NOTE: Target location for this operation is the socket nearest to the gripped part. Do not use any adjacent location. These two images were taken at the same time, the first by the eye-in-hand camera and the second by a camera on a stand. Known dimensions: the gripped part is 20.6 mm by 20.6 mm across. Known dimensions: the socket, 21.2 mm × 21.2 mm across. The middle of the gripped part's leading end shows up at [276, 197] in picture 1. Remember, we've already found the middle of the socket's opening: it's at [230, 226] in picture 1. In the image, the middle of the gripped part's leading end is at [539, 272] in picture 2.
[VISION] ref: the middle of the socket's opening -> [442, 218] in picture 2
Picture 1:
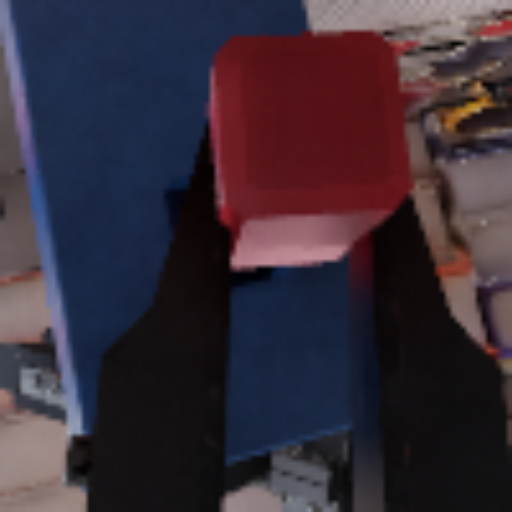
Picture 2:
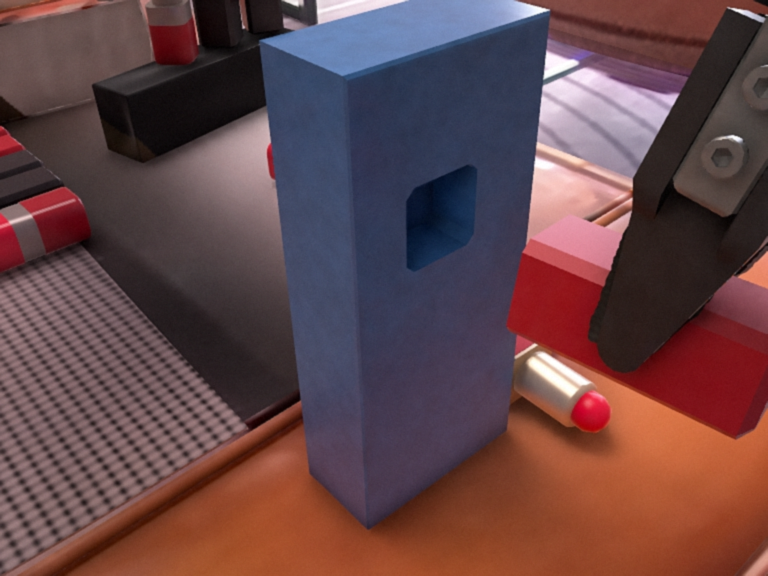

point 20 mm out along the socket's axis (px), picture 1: [259, 206]
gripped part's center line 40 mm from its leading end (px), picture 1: [307, 131]
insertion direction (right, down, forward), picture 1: [-0.29, 0.30, 0.91]
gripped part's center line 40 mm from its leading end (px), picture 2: [743, 359]
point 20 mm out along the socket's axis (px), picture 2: [510, 255]
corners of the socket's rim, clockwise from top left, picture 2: [406, 191], [478, 160], [473, 241], [406, 276]
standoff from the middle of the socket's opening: 28 mm
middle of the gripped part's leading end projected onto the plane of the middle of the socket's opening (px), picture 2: [440, 218]
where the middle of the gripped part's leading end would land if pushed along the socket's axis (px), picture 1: [232, 226]
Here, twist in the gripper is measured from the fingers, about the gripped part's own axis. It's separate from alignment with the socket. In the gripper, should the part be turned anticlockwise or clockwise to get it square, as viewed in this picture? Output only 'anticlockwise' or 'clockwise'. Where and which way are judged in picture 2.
clockwise
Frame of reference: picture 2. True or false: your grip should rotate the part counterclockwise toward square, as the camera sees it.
False
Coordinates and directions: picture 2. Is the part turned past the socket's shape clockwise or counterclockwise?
clockwise
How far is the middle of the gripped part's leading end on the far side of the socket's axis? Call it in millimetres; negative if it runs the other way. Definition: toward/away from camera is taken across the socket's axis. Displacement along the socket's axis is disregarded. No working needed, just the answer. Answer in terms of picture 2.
0
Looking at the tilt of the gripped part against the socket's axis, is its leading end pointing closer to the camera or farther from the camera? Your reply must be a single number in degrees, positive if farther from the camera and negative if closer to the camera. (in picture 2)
-10
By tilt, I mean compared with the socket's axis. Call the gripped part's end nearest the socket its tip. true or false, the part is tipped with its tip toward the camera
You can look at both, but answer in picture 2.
true
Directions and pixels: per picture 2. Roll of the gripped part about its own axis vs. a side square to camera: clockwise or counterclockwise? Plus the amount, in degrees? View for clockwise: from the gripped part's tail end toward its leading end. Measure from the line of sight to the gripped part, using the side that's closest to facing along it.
counterclockwise, 29°
